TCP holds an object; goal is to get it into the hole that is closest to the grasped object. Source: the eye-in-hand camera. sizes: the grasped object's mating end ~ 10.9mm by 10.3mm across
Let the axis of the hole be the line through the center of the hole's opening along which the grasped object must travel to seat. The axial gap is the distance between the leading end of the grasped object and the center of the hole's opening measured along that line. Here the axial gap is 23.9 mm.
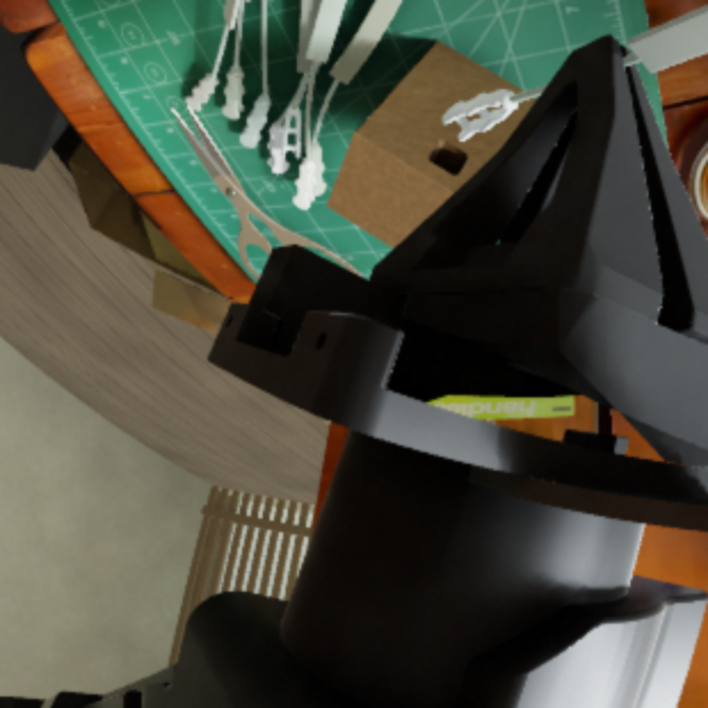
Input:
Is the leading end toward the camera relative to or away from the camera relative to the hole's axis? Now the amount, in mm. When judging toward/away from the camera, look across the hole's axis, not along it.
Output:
toward, 8.6 mm
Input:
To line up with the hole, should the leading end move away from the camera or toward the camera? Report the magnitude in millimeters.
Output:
away, 8.6 mm
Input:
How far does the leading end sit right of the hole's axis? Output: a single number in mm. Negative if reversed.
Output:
-3.5
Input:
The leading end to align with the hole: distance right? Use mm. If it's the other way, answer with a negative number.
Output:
3.5
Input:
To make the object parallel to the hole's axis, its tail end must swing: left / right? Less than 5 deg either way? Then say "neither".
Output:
left
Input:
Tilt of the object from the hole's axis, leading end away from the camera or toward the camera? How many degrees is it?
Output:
away, 23 deg
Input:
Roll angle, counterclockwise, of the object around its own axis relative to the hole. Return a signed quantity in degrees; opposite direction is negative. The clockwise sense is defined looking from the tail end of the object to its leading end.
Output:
-4
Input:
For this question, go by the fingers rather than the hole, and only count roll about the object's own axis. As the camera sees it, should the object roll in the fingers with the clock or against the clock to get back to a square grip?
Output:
against the clock
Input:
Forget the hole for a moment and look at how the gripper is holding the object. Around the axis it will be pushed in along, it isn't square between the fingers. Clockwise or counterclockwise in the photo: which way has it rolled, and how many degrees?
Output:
clockwise, 18 degrees
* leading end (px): (455, 123)
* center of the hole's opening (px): (448, 157)
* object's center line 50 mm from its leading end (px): (549, 86)
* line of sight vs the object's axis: 32 deg
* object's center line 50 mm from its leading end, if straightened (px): (518, 7)
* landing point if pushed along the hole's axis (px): (431, 167)
